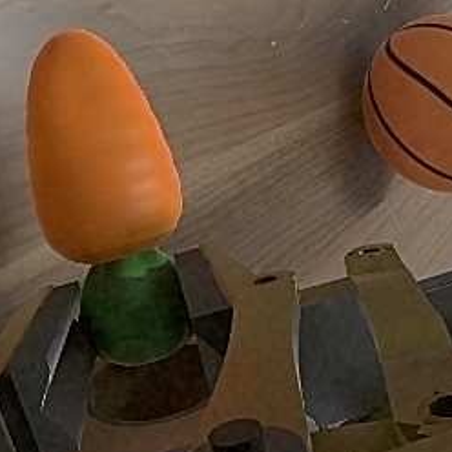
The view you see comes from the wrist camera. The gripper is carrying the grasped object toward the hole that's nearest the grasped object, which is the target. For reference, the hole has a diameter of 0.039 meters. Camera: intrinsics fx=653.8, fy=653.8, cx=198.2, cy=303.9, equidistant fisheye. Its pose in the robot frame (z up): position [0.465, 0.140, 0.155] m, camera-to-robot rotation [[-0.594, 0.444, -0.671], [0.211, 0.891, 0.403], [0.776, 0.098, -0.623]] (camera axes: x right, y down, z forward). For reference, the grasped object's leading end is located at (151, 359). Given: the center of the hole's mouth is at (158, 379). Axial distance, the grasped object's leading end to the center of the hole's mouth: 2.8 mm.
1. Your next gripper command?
Tilt the grasped object's back end 13 deg nearer to the camera, pivoting on its leading end. Move the grasped object 0.74 cm nearer to the camera. Then slide it straight in.
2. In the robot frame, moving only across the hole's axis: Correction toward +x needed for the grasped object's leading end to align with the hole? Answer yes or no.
Yes
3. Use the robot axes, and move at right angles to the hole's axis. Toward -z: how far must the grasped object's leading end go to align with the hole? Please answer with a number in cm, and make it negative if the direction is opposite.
-0.58
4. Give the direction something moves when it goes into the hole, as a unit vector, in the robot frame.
[0.00, 1.00, 0.00]
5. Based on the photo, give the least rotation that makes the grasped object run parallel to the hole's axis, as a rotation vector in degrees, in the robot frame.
[-10, 0, 9]
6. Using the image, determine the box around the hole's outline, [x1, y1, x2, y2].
[90, 343, 228, 421]
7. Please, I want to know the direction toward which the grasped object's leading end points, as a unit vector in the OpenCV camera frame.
[0.24, 0.95, 0.18]
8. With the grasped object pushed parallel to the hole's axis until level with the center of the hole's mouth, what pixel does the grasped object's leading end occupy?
(153, 367)
